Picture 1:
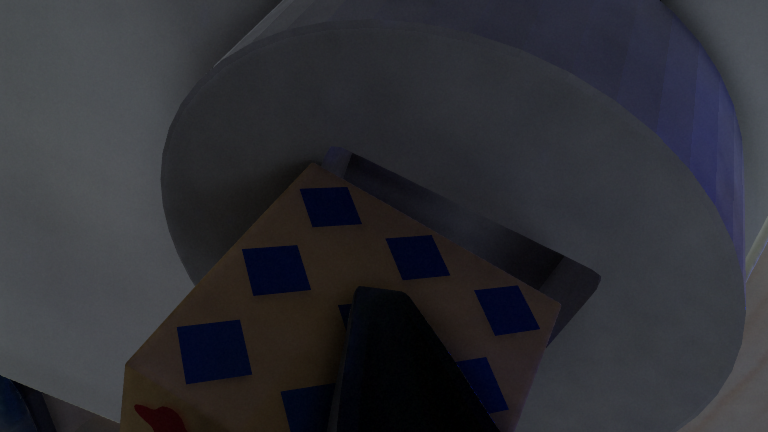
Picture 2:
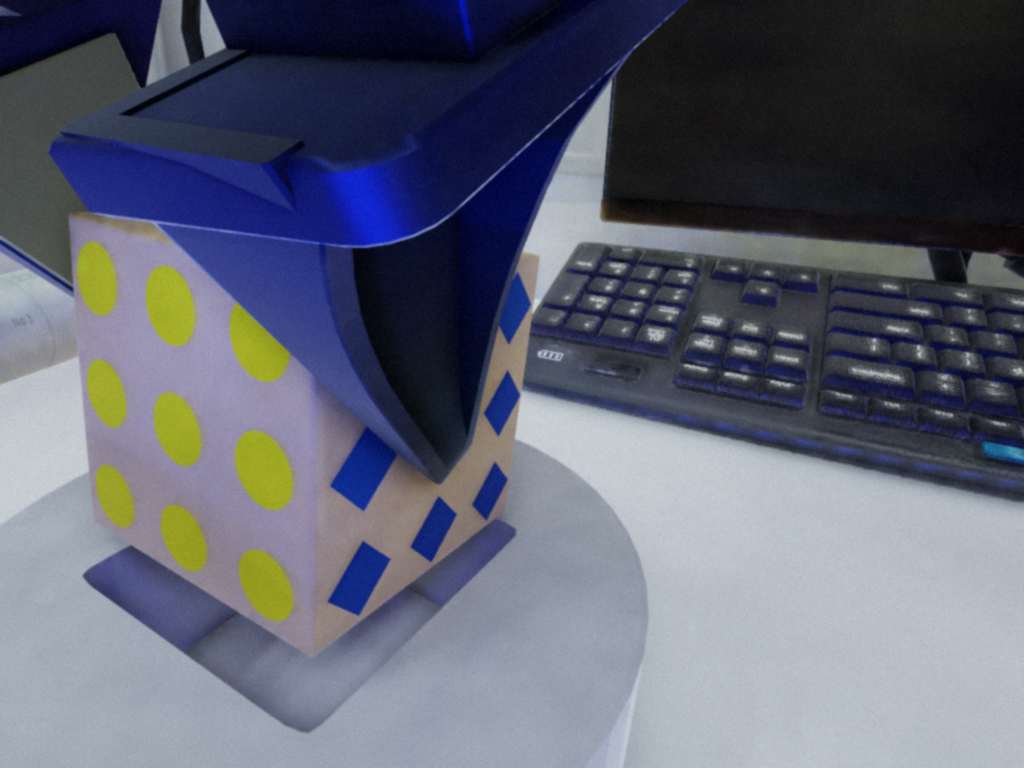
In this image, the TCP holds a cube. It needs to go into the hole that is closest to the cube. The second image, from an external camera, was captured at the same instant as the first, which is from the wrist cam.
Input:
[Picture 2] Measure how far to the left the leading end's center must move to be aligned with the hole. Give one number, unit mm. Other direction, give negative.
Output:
0
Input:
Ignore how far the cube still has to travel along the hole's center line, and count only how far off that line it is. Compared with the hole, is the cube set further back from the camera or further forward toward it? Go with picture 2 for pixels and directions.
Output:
Further back
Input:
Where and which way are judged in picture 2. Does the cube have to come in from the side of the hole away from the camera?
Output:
Yes
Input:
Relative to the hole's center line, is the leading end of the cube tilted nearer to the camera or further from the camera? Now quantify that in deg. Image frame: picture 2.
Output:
nearer, 3°
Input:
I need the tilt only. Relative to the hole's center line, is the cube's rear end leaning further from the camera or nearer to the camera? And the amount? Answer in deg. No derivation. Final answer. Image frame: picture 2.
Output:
further, 3°
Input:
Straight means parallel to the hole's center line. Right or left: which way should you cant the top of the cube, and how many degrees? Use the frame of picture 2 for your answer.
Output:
Left, 5 degrees
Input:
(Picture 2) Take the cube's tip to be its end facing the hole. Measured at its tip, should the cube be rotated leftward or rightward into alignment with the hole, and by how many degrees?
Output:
Rightward, 5°
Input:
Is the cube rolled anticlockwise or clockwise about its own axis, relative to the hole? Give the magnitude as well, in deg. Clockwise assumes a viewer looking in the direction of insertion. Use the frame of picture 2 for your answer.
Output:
anticlockwise, 1°
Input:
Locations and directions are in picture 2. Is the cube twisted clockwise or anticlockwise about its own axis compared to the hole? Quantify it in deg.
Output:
anticlockwise, 1°
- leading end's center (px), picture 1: [395, 309]
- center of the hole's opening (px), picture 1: [418, 295]
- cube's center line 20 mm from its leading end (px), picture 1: [354, 374]
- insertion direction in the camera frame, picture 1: [0.34, -0.63, 0.70]
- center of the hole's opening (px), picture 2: [316, 549]
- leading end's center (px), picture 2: [316, 519]
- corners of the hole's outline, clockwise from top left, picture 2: [74, 574], [322, 445], [523, 528], [306, 741]
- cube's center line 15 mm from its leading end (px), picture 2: [318, 453]
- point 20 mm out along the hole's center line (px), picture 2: [309, 462]
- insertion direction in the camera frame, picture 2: [-0.06, 0.92, 0.40]
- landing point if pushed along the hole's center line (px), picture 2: [318, 536]
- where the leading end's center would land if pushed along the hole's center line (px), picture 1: [401, 296]
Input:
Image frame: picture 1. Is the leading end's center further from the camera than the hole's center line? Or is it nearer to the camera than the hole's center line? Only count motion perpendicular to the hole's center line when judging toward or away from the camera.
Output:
further
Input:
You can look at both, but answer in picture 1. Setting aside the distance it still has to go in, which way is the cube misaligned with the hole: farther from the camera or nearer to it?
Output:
Farther
